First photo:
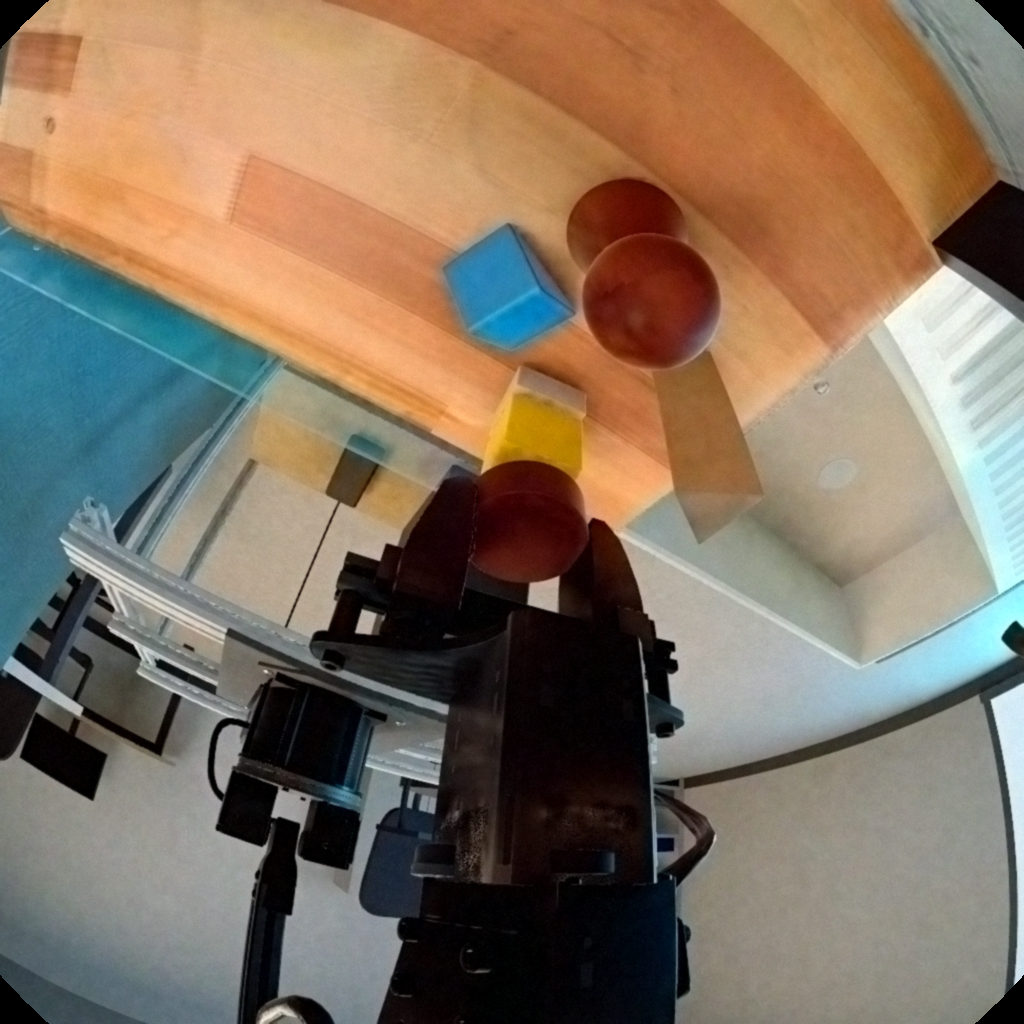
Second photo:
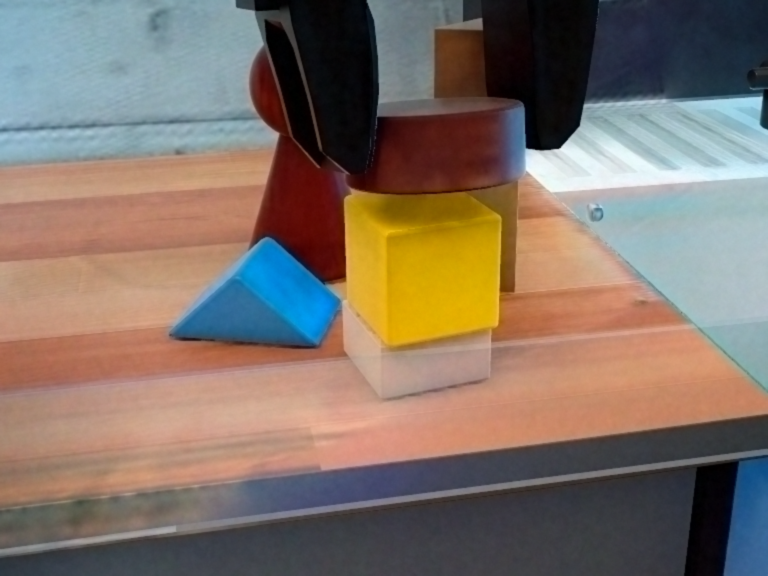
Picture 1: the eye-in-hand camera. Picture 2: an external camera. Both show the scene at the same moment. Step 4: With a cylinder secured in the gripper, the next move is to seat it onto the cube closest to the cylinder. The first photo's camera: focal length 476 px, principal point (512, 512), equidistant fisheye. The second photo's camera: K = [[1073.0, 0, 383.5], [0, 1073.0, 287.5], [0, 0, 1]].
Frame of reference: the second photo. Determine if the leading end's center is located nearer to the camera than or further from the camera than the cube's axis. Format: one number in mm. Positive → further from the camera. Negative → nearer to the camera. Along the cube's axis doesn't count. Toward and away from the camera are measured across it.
-3.3
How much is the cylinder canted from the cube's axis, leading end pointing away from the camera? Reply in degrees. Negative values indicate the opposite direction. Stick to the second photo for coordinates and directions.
-9
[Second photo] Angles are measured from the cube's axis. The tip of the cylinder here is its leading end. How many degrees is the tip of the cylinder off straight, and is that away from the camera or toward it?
9°, toward the camera
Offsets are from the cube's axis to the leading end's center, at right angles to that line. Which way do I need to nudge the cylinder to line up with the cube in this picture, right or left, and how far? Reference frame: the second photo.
Left, 3.4 mm
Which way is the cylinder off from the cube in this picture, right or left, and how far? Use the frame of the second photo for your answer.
Right, 3.4 mm
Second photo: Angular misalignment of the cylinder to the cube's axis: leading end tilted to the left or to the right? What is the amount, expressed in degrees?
right, 3°
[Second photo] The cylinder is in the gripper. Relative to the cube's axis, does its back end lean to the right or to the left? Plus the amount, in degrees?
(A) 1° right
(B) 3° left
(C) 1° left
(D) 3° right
B
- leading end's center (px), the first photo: (525, 508)
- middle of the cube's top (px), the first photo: (527, 483)
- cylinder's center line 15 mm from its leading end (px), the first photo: (524, 538)
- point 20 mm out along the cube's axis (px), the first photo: (521, 529)
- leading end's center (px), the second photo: (435, 179)
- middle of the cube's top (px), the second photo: (420, 204)
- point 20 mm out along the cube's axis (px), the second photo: (420, 119)
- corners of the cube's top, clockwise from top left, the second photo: (342, 194), (450, 179), (503, 215), (385, 232)
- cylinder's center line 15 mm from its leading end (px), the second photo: (431, 112)
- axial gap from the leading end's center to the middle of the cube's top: 7.0 mm
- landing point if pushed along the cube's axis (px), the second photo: (435, 209)
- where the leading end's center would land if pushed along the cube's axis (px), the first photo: (527, 493)
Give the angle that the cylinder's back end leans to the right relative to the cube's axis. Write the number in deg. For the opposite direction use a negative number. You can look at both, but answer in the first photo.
3
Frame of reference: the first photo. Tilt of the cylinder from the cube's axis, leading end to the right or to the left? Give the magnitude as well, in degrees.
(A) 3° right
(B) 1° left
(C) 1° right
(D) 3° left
D
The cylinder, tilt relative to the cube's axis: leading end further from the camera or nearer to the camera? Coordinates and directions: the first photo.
further
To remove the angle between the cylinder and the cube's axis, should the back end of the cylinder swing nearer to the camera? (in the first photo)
no
